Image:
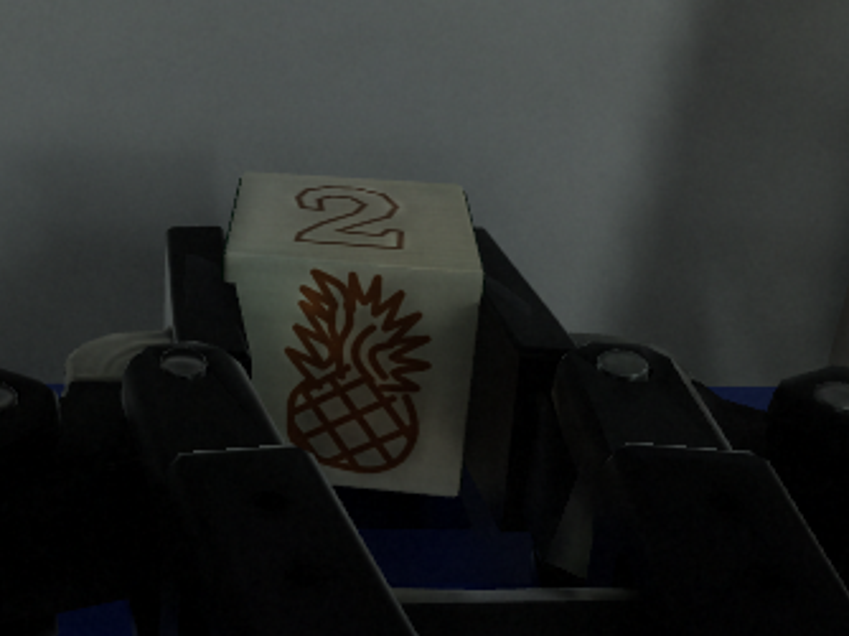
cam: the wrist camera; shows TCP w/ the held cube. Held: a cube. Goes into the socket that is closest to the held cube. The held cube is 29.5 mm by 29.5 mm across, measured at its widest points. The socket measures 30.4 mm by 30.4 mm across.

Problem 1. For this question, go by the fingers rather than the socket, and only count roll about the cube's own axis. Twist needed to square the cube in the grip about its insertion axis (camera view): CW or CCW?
CCW
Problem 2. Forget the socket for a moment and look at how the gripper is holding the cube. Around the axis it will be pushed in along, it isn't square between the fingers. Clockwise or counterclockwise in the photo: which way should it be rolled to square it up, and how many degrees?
counterclockwise, 10 degrees
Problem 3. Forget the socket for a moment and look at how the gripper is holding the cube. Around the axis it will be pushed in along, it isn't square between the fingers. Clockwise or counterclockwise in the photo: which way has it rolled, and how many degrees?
clockwise, 10 degrees
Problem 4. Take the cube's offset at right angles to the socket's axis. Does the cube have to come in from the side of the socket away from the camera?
No
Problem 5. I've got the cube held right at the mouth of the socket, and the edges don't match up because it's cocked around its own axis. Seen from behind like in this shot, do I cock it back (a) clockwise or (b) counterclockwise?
b
